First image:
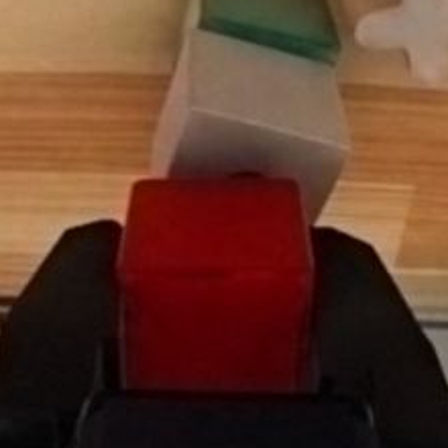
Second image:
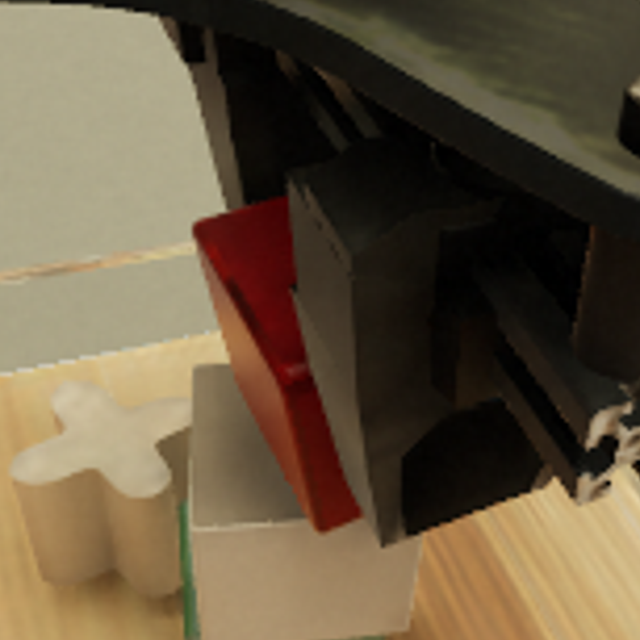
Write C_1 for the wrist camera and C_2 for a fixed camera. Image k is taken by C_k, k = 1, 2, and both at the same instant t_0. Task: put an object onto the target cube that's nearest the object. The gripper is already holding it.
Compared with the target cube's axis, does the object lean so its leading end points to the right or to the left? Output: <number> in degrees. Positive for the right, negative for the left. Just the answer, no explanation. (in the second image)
+8
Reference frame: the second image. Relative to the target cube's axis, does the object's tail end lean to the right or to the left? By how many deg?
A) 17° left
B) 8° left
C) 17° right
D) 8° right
B
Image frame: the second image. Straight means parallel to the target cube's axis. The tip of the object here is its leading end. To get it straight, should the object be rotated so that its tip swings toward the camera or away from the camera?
Toward the camera
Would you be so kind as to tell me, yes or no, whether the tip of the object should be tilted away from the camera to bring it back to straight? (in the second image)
No
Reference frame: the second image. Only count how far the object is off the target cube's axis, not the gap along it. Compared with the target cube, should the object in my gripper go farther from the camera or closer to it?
It should go farther from the camera.
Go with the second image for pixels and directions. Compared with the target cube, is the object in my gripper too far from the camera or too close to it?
It's too close to the camera.
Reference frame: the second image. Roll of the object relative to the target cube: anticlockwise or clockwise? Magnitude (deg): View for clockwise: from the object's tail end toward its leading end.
Anticlockwise, 17°
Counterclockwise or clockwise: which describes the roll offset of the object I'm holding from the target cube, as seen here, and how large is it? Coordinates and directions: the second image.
Counterclockwise, 17°.
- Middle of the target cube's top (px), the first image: (246, 192)
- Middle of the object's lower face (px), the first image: (215, 247)
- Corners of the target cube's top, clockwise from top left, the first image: (188, 106), (356, 150), (295, 266), (144, 232)
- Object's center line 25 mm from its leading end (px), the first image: (215, 334)
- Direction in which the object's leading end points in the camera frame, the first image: [0.08, -0.57, 0.81]
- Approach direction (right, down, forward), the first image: [0.06, -0.70, 0.71]
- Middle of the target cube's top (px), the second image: (306, 433)
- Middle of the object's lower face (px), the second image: (384, 417)
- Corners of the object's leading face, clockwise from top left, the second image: (236, 385), (438, 314), (535, 449), (317, 544)
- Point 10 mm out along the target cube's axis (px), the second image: (306, 380)
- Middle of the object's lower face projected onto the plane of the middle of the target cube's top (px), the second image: (381, 445)
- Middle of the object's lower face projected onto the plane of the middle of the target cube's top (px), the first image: (214, 228)
